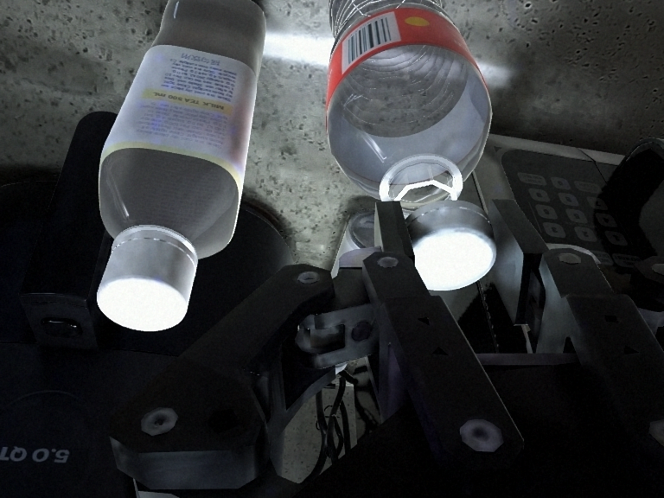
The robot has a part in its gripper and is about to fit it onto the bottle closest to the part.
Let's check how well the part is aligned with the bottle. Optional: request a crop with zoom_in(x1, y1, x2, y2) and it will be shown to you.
zoom_in(350, 120, 550, 320)
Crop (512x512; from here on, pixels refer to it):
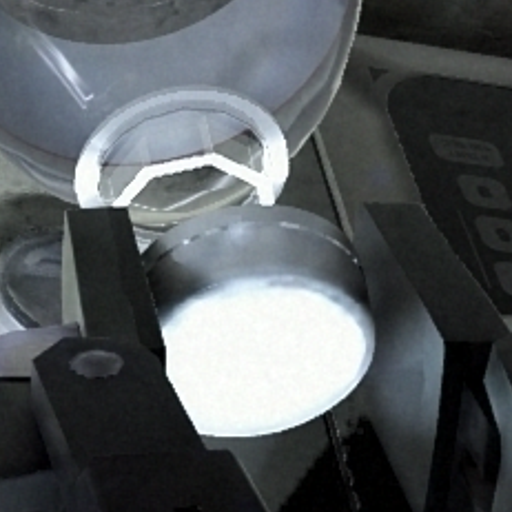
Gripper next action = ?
Shift the part 3.8 mm left and 6.3 mm away from the camera. Then guide it straight on.
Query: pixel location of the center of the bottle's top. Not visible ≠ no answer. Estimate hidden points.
x=191, y=223
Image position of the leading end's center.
x=239, y=292
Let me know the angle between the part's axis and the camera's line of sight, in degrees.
46
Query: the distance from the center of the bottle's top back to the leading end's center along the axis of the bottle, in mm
20.4
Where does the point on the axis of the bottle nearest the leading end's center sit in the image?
x=215, y=334
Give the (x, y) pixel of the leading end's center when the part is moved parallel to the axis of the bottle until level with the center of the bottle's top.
x=212, y=181
